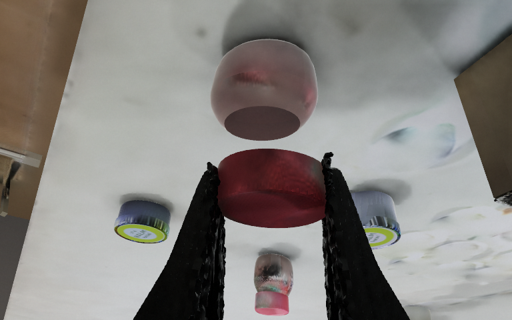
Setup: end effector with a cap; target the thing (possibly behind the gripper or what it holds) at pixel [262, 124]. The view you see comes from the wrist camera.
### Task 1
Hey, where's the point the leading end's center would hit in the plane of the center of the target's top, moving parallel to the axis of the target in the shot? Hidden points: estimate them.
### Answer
[273, 114]
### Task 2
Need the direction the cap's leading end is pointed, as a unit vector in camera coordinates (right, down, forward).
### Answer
[0.05, -0.87, 0.49]
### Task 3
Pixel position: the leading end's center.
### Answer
[271, 172]
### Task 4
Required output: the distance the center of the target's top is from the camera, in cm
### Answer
13.9 cm
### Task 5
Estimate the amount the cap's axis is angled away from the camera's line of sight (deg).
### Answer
62.1°
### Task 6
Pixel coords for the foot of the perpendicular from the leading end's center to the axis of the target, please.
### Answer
[259, 180]
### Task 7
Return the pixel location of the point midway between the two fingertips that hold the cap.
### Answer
[271, 169]
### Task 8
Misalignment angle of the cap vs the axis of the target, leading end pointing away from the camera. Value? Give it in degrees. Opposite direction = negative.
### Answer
-4.1
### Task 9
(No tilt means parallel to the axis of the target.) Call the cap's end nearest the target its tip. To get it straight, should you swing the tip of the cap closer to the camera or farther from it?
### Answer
farther
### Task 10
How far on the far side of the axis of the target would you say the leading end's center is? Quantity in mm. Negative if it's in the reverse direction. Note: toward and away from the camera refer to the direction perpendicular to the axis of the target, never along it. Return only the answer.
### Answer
-5.7
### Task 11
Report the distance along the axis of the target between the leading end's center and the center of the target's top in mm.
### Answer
24.1 mm
